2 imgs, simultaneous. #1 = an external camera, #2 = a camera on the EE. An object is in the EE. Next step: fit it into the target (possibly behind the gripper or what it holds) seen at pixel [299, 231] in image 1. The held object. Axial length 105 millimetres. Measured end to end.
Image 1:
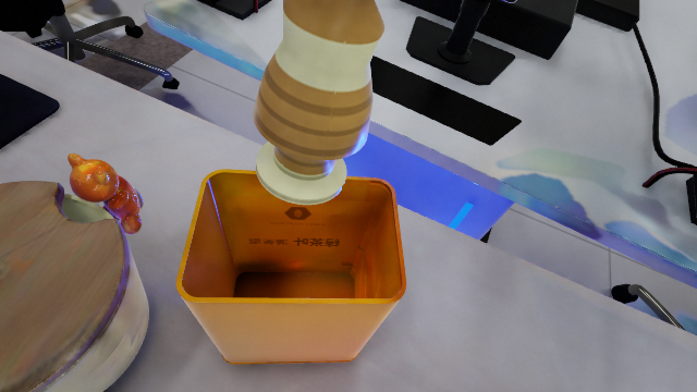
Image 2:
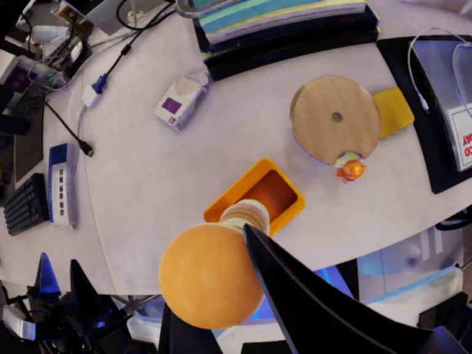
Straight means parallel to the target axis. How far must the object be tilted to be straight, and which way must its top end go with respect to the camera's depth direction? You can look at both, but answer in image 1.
7 degrees, top end toward the camera
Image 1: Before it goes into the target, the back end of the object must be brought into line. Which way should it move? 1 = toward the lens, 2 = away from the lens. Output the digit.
1
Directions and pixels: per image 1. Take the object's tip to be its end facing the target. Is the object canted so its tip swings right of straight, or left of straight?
Left
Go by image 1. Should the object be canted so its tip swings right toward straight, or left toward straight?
Right
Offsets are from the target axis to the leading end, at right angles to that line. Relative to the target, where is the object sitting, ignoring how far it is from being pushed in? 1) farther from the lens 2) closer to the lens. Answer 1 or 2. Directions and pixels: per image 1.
1
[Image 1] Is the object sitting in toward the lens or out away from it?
out
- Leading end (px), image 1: (301, 170)
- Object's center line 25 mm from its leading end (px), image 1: (314, 109)
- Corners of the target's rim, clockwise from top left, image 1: (207, 171), (390, 181), (406, 299), (178, 297)
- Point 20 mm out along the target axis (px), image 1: (301, 204)
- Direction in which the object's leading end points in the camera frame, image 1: [-0.24, 0.65, 0.72]
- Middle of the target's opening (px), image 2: (252, 210)
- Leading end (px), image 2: (249, 218)
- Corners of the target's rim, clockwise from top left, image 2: (201, 215), (265, 156), (307, 203), (239, 260)
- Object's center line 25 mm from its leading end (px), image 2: (242, 229)
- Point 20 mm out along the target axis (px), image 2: (248, 212)
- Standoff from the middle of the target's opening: 34.6 mm
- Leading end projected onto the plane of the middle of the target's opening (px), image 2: (256, 213)
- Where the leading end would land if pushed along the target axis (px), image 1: (298, 222)
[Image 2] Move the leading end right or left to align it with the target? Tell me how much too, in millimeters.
3.2 mm left
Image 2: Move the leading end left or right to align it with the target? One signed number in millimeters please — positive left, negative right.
3.2
